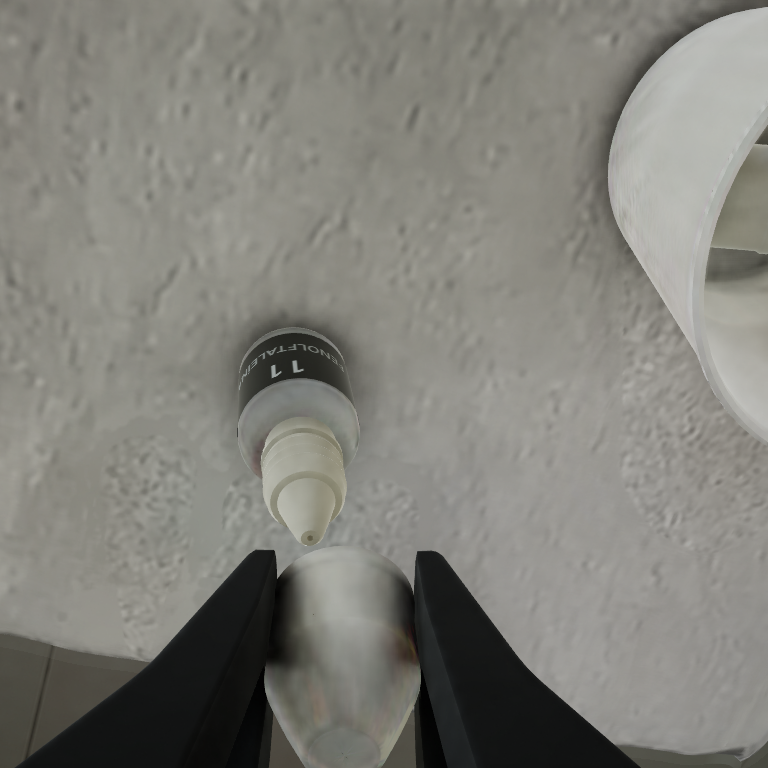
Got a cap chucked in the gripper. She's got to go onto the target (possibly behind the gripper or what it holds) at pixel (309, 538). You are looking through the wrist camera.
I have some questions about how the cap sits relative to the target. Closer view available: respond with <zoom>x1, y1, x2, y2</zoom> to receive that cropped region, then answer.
<zoom>120, 358, 530, 768</zoom>
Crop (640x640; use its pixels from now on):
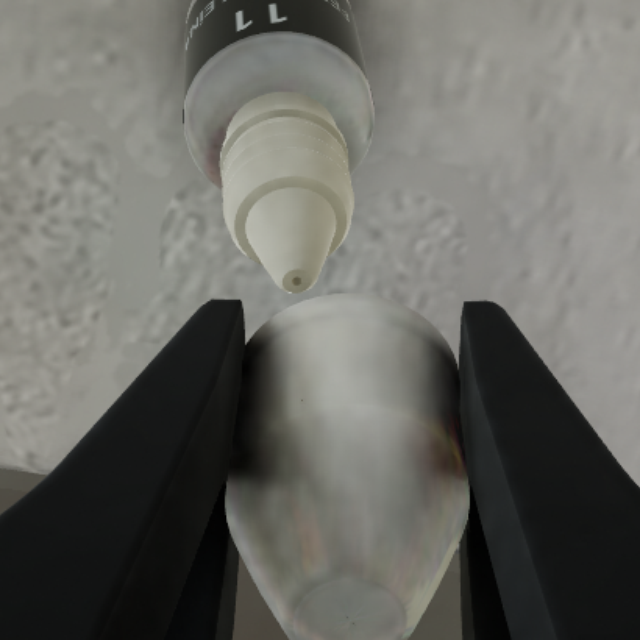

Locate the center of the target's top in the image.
(296, 281)

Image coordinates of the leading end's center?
(346, 387)

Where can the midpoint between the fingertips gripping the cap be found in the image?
(352, 356)

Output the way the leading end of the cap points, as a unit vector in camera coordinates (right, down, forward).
[-0.05, -0.38, 0.92]

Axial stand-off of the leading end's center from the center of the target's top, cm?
1.5 cm

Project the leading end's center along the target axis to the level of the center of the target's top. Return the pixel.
(336, 278)

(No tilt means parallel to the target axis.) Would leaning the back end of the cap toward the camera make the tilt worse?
Yes

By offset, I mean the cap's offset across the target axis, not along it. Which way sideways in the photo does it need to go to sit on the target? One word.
left

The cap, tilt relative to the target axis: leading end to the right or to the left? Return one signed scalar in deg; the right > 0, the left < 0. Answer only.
3

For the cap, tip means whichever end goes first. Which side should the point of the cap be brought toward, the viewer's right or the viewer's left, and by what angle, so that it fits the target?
The viewer's left, 3°
